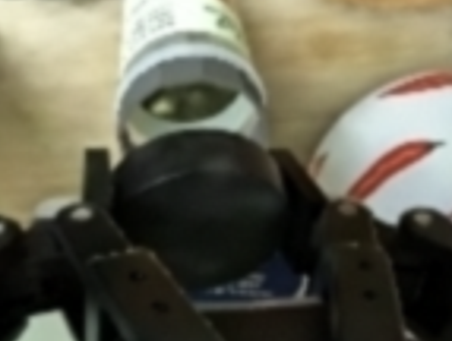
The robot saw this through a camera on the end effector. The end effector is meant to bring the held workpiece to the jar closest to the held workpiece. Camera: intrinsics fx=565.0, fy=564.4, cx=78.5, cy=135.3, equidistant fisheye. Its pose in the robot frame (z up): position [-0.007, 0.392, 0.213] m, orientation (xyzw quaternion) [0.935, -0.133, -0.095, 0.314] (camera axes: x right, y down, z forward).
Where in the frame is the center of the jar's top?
(193, 140)
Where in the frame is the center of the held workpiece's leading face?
(191, 198)
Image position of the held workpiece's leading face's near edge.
(185, 128)
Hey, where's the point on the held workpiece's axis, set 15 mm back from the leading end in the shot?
(199, 238)
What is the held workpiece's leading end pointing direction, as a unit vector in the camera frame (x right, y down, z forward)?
[0.01, -0.64, 0.77]
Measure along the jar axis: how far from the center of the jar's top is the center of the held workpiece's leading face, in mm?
15 mm
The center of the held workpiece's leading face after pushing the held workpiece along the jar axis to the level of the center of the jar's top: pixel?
(189, 164)
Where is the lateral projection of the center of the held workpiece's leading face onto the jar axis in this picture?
(197, 174)
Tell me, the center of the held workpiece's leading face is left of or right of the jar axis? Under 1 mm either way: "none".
left
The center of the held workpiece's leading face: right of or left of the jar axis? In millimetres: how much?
left, 2 mm
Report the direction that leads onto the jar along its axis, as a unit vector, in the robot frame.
[0.00, 0.00, -1.00]
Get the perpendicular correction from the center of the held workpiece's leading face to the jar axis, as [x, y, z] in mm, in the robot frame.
[3.1, 8.5, 0.0]
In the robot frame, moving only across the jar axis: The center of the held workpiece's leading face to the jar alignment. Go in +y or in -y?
+y
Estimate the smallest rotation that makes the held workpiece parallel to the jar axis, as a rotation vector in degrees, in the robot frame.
[-3, -4, 0]
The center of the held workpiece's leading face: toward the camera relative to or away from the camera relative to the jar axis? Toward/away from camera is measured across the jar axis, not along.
away
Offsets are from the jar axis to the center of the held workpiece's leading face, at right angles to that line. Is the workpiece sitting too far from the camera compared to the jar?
Yes
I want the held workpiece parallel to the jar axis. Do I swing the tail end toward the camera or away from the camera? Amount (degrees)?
toward, 2°
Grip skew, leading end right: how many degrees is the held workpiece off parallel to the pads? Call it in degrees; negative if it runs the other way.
0
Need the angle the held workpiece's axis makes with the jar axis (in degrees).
5°
